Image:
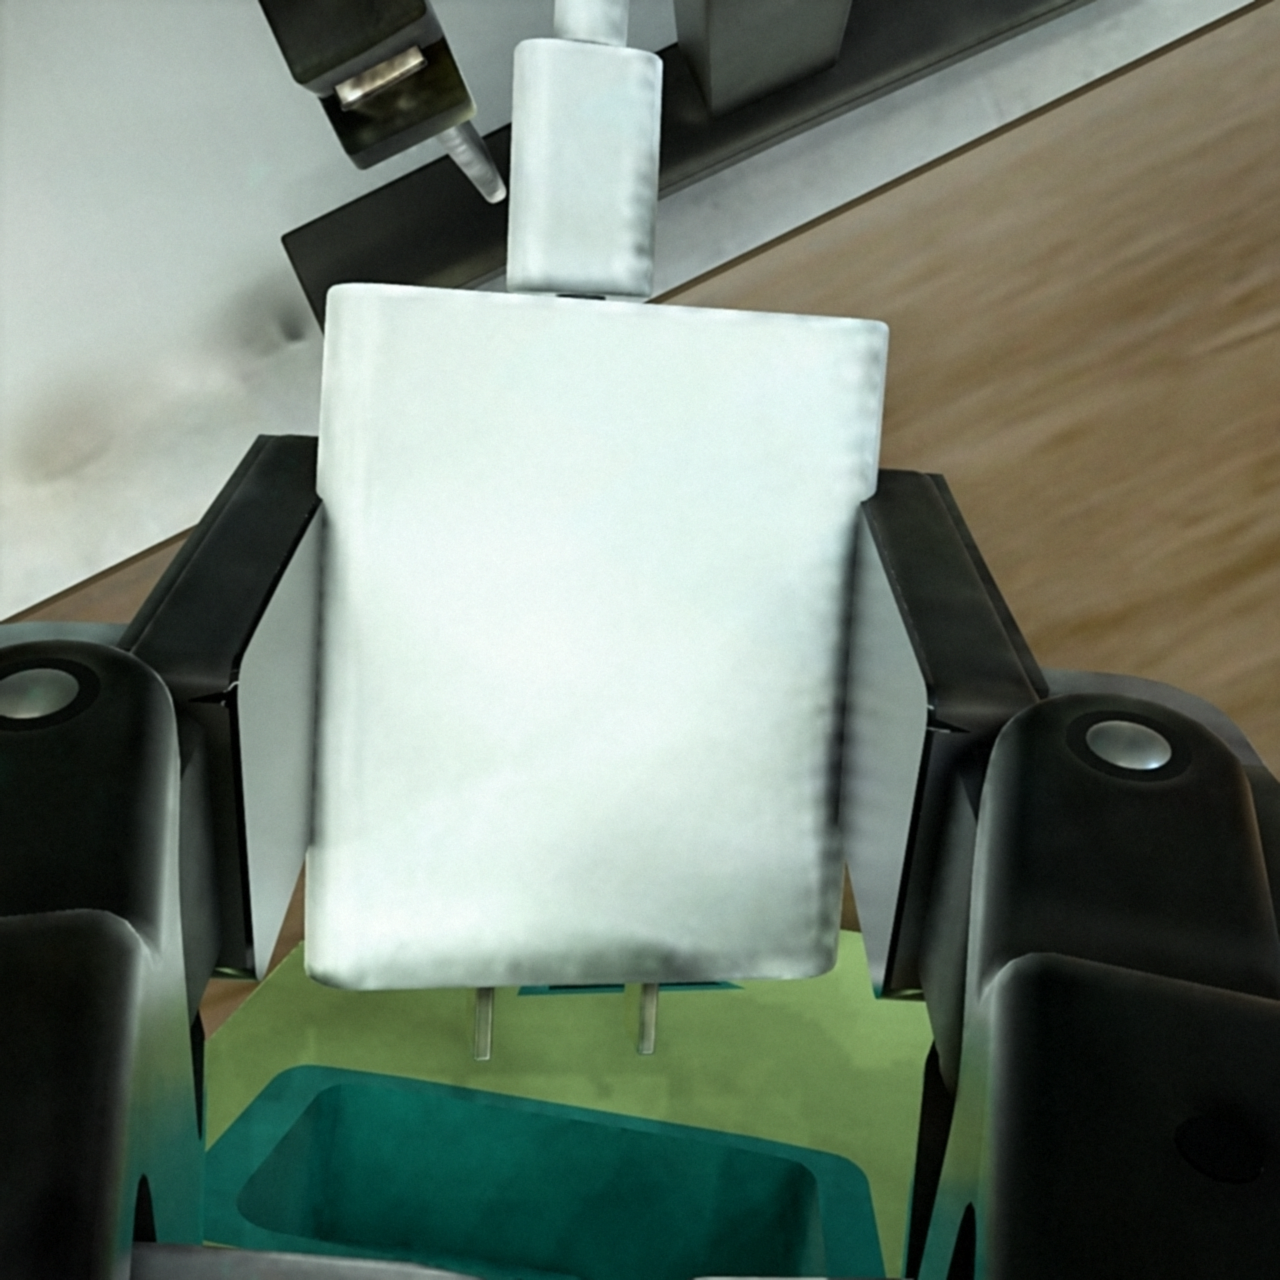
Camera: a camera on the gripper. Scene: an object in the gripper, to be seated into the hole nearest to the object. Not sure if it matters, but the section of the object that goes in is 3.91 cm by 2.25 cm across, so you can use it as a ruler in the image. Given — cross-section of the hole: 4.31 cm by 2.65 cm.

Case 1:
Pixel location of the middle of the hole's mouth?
(547, 1189)
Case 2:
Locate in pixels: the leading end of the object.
(559, 1044)
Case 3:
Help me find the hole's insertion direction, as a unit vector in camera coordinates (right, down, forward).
[-0.15, 0.98, 0.11]
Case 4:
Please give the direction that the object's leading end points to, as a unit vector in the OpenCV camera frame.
[-0.05, 0.99, 0.13]
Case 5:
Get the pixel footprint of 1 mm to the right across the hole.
13.0
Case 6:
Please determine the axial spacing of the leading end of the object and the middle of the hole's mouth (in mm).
11
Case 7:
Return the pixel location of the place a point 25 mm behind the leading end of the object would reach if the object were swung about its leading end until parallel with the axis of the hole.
(605, 731)
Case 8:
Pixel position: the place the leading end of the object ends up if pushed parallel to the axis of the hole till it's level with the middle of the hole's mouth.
(539, 1171)
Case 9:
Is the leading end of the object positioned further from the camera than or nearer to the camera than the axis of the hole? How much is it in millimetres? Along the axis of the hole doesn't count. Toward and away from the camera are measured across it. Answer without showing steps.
3 mm further
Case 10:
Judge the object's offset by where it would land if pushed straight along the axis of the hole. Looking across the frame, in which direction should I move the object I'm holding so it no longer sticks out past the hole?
To the right.
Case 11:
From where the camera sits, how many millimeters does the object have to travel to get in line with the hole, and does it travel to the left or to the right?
1 mm, to the right
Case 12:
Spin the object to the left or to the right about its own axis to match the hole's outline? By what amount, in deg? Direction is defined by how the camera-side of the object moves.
17° left
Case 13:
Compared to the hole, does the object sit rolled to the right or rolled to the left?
right
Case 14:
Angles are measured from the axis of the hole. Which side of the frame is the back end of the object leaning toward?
Left
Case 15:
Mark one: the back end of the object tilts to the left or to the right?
left
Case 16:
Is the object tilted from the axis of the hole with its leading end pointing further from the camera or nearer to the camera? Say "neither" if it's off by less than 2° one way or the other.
neither
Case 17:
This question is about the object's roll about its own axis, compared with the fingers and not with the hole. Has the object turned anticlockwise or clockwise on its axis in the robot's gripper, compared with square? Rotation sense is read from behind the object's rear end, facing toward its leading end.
anticlockwise
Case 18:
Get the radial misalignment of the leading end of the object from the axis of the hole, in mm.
3
